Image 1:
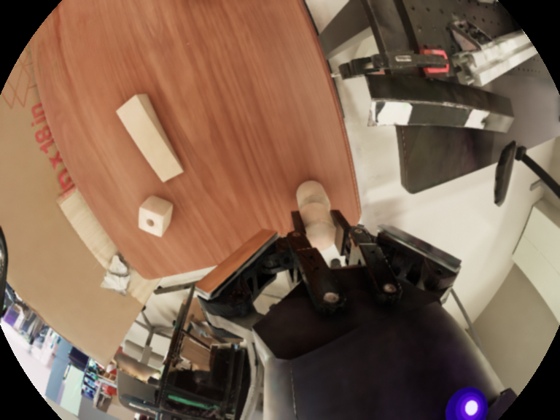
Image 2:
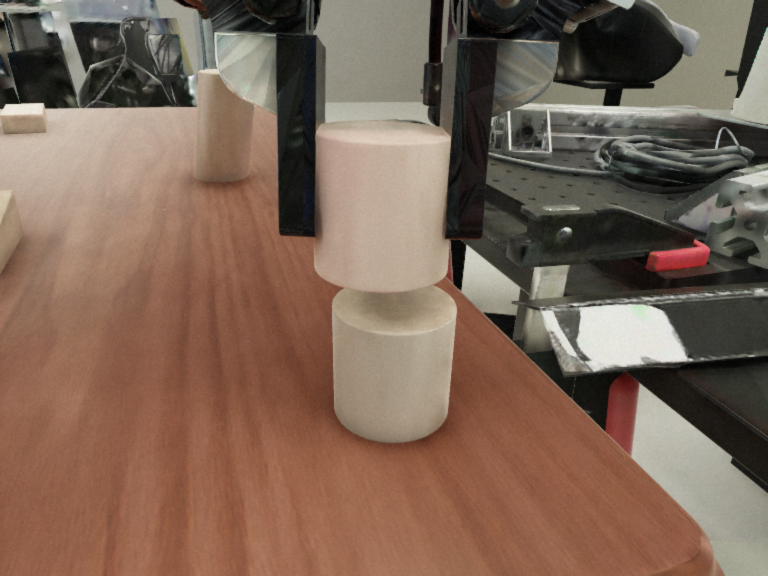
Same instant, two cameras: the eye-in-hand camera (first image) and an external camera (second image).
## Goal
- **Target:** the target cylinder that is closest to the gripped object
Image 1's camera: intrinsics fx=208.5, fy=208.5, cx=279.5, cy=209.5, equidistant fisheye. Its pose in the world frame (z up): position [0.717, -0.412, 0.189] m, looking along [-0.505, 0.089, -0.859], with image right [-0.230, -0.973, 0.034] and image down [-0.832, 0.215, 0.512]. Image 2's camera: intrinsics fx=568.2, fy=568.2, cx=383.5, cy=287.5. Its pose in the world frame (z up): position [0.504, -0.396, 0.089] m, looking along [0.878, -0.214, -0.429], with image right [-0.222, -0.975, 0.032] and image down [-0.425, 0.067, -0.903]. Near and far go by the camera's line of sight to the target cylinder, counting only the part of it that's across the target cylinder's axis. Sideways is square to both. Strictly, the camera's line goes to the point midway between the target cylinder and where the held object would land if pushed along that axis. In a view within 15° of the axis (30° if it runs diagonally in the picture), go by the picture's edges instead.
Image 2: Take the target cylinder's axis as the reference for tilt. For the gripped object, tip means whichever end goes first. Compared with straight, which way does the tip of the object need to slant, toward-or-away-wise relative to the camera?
Away from the camera
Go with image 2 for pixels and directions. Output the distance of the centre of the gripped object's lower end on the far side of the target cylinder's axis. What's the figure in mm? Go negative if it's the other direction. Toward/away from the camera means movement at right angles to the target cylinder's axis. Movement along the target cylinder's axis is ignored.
-3.1
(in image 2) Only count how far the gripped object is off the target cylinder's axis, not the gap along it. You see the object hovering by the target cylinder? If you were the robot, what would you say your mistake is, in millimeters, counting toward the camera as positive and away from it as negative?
+3.1 mm
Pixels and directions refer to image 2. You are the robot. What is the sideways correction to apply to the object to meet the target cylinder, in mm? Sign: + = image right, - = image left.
+3.3 mm
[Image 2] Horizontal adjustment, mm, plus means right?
3.3 mm
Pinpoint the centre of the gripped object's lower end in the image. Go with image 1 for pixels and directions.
(313, 217)
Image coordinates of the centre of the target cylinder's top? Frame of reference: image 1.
(315, 208)
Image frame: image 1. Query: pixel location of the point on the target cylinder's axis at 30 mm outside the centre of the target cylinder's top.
(321, 227)
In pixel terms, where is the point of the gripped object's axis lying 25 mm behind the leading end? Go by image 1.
(318, 234)
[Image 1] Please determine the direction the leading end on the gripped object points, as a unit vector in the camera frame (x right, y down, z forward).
[-0.04, -0.48, 0.87]
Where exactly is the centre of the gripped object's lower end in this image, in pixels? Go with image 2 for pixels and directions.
(381, 267)
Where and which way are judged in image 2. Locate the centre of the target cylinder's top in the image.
(394, 302)
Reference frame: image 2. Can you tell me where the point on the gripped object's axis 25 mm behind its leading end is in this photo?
(385, 151)
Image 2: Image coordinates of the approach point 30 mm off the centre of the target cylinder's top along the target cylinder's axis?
(400, 173)
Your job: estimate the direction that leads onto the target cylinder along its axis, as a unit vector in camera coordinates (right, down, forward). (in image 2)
[-0.03, 0.90, 0.43]
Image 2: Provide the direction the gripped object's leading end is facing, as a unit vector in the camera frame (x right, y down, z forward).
[-0.03, 0.92, 0.40]
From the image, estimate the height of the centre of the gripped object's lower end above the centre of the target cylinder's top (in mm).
10.0 mm
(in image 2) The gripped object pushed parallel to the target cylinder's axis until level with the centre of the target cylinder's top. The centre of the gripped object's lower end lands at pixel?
(379, 307)
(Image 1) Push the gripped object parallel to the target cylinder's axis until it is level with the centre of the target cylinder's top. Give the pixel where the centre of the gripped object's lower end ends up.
(311, 211)
